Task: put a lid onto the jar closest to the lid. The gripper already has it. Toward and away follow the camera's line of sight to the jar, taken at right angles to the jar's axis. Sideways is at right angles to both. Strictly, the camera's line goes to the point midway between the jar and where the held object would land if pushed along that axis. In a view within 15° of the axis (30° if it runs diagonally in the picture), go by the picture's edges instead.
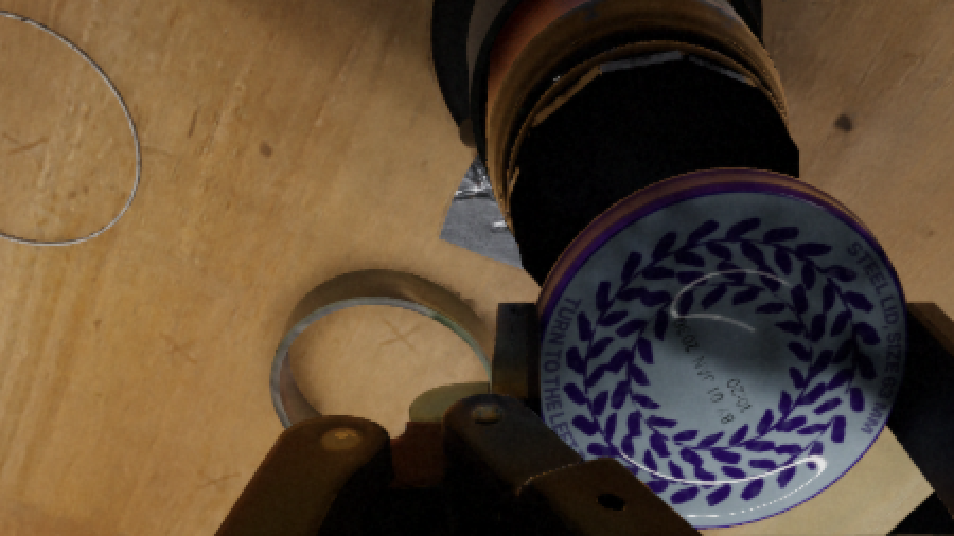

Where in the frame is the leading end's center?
(712, 355)
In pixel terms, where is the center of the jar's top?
(656, 210)
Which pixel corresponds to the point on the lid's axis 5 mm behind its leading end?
(718, 367)
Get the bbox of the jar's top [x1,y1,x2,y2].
[512, 61, 800, 335]
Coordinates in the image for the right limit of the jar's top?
(799, 158)
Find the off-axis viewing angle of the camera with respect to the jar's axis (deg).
25°
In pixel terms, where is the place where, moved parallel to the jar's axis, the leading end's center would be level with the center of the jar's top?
(679, 257)
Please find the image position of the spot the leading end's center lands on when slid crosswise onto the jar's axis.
(686, 304)
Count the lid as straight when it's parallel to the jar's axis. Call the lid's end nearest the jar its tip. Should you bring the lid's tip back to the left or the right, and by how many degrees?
The right, 3°
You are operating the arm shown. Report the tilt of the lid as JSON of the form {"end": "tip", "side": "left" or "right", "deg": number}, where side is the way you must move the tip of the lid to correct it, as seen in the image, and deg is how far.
{"end": "tip", "side": "right", "deg": 3}
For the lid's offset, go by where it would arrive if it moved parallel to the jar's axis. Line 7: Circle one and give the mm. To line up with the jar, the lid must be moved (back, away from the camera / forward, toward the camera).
Forward, toward the camera, 11.8 mm
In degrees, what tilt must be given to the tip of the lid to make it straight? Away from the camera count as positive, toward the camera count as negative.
-7°
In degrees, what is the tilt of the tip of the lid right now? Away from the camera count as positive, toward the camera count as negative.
+7°
